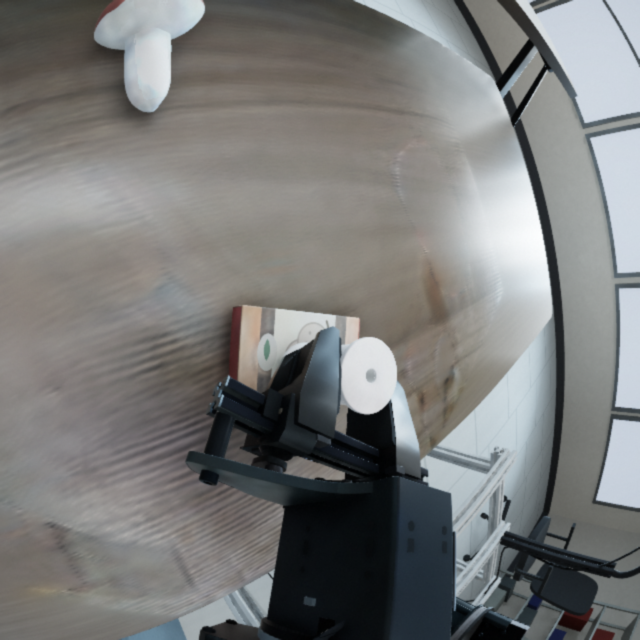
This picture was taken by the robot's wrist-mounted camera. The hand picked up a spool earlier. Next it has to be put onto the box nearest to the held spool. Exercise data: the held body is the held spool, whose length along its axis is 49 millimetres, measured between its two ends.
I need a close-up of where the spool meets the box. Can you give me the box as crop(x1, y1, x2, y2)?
crop(190, 220, 450, 480)
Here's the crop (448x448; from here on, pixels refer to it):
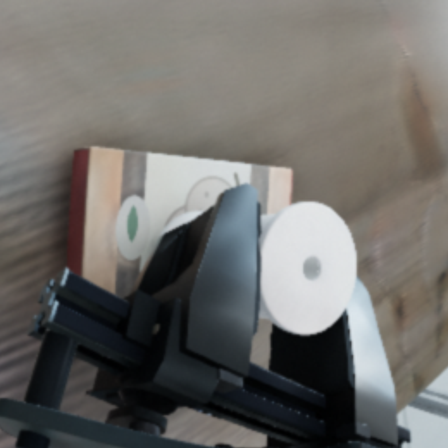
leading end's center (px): (197, 262)
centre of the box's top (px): (199, 237)
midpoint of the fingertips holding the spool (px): (267, 245)
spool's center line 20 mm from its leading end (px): (237, 264)
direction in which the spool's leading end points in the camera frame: [-0.56, 0.10, 0.82]
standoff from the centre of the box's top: 4.6 mm
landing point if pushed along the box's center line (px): (189, 260)
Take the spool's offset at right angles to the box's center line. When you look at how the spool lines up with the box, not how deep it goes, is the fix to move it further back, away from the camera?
Yes
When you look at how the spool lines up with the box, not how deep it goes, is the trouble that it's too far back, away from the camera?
No
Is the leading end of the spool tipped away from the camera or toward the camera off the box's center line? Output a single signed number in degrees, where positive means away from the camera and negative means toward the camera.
+2
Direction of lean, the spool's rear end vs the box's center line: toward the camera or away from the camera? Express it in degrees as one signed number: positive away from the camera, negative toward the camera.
-2
